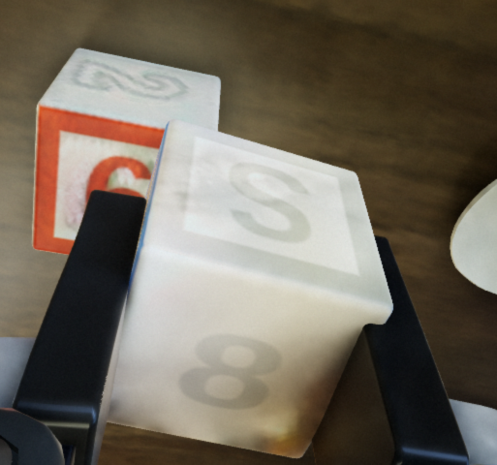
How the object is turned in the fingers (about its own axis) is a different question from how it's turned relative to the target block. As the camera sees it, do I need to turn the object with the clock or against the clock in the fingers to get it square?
against
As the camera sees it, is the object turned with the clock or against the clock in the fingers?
with
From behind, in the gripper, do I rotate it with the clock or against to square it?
against
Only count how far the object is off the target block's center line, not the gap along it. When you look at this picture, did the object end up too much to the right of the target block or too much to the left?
right
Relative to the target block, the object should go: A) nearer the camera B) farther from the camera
B
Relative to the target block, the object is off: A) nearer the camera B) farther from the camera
A
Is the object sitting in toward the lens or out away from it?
in
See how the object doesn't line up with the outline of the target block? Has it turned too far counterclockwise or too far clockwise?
clockwise
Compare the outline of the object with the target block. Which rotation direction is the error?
Clockwise
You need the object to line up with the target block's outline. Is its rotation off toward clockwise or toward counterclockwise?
It's off toward clockwise.
